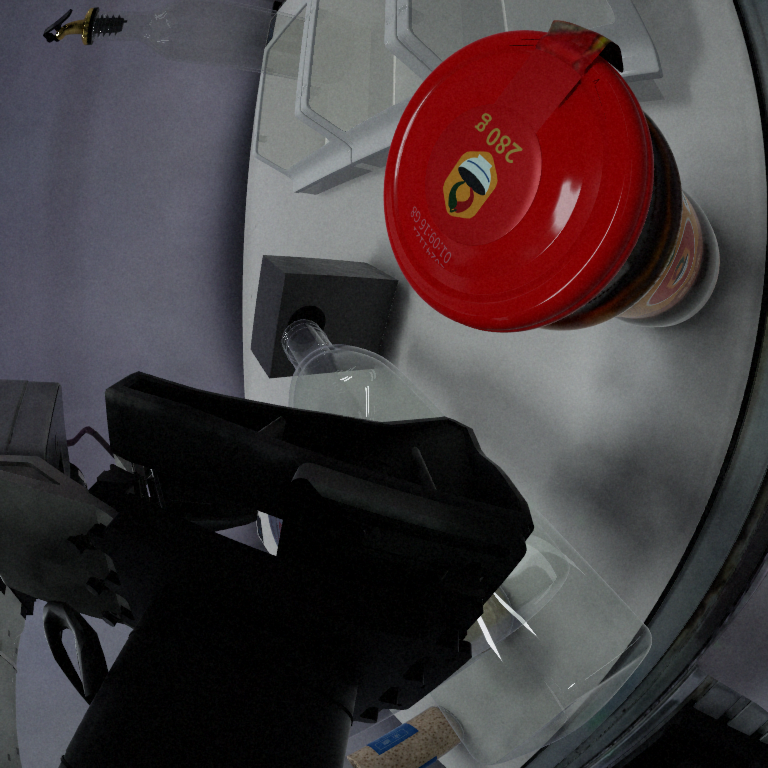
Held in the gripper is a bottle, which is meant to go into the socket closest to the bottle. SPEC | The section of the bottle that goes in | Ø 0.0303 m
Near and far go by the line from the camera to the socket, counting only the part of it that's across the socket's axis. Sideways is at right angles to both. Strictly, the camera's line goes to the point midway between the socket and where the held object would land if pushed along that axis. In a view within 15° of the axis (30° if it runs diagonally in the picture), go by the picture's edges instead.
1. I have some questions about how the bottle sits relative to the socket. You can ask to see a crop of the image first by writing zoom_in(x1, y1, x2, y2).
zoom_in(250, 290, 420, 460)
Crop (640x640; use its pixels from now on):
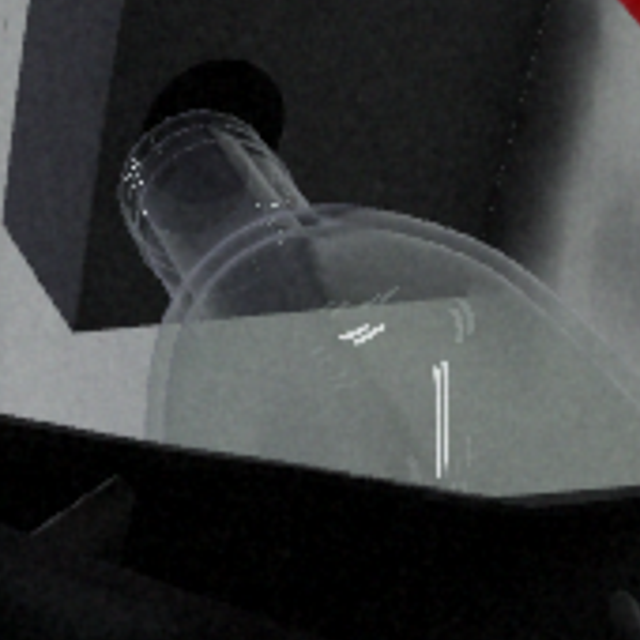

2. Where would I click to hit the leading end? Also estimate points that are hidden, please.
[192, 179]

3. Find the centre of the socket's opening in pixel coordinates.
[213, 132]

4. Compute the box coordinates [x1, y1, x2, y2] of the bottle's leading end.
[117, 108, 265, 248]

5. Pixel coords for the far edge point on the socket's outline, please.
[256, 177]

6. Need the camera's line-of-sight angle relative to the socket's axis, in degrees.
35.1

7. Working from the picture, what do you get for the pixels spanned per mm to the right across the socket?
5.1

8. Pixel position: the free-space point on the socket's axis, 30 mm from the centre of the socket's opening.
[280, 199]

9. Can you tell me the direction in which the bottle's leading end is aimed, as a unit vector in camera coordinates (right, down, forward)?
[-0.45, -0.51, 0.73]

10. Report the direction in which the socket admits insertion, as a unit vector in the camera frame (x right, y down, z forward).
[-0.55, -0.52, 0.65]

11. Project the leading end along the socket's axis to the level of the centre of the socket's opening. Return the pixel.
[170, 155]

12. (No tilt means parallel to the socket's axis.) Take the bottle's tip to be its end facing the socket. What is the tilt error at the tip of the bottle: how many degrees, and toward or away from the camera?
6.1° away from the camera

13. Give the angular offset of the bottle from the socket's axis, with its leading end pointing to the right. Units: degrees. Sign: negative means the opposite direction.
4.1

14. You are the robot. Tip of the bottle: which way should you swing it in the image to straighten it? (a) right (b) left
b

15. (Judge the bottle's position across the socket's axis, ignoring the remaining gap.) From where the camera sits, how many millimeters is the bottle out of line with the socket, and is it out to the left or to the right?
9.2 mm, to the left

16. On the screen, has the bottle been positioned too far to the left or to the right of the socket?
It has been positioned too far to the left.
